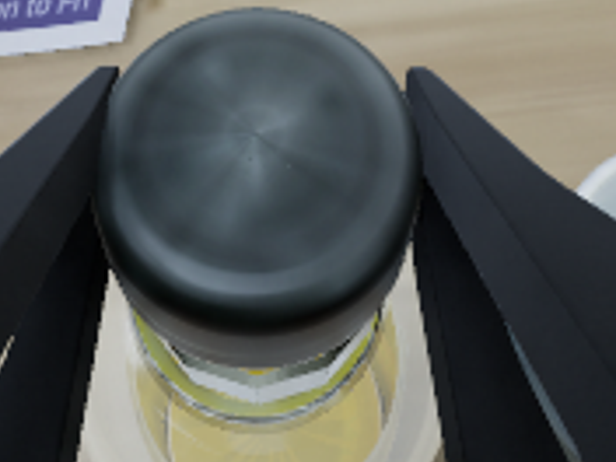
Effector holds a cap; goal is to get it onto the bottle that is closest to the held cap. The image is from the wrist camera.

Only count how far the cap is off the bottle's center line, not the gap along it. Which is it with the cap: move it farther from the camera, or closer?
Move it closer to the camera, 4 mm.

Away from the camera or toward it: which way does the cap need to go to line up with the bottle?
toward

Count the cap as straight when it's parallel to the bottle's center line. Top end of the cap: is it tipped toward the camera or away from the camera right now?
away

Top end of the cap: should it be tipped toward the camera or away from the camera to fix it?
toward
